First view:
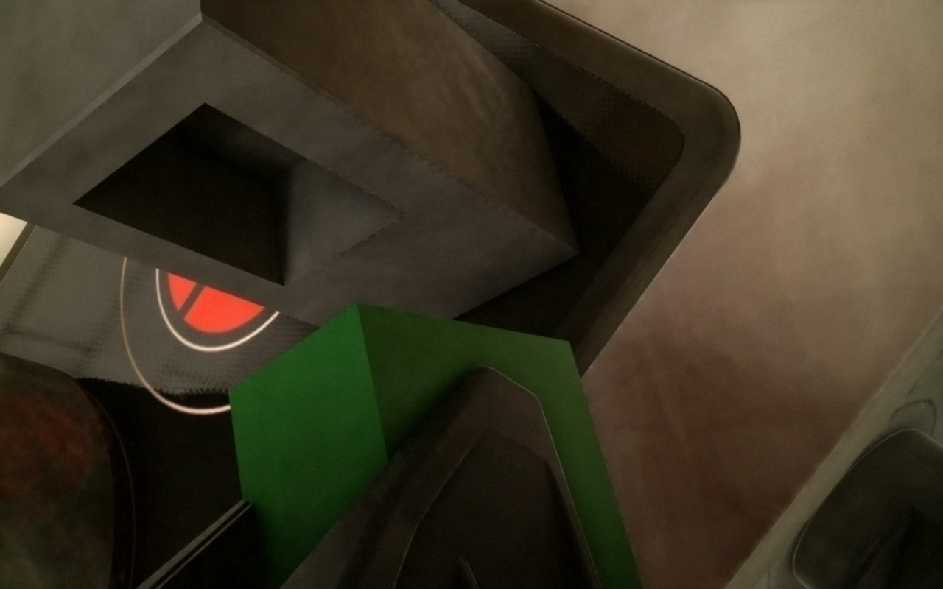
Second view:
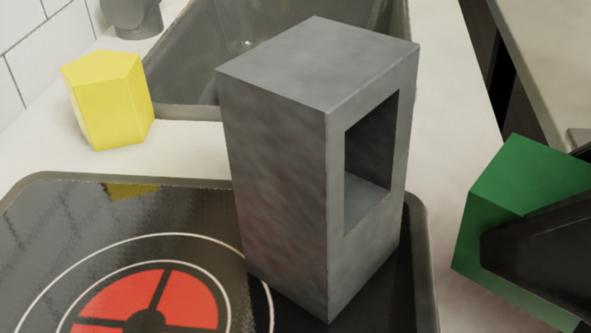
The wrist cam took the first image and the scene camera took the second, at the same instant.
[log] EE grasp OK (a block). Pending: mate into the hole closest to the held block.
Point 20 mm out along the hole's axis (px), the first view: (263, 328)
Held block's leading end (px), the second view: (479, 203)
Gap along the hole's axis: 2.94 cm
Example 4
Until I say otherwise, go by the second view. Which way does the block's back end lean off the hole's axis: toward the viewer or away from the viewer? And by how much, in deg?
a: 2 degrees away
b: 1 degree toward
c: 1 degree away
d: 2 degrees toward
a
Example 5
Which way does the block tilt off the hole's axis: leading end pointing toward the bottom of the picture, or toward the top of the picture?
Up
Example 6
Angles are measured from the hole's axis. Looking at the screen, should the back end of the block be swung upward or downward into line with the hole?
upward
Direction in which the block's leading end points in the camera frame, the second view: [-0.77, -0.42, 0.48]
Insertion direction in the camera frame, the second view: [-0.77, -0.37, 0.53]
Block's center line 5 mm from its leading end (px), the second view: (495, 211)
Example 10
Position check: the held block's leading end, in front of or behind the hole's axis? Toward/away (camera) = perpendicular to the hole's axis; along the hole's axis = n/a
Behind
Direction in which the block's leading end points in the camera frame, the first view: [-0.23, -0.89, 0.40]
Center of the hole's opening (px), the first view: (250, 208)
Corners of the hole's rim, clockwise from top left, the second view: (344, 131), (399, 88), (390, 191), (343, 238)
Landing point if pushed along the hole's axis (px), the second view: (394, 167)
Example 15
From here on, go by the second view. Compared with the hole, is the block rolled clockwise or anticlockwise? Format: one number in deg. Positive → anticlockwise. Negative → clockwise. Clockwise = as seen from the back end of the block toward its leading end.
9
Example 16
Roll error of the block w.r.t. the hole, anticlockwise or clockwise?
Anticlockwise
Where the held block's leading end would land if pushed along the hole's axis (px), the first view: (375, 187)
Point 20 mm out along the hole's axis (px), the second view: (431, 191)
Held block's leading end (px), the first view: (407, 365)
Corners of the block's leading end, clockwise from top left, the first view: (228, 392), (356, 302), (569, 341), (443, 410)
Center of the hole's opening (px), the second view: (370, 165)
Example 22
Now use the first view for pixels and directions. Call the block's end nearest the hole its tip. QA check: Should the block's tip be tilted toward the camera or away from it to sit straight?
The tip should be tilted 3° away from the camera.
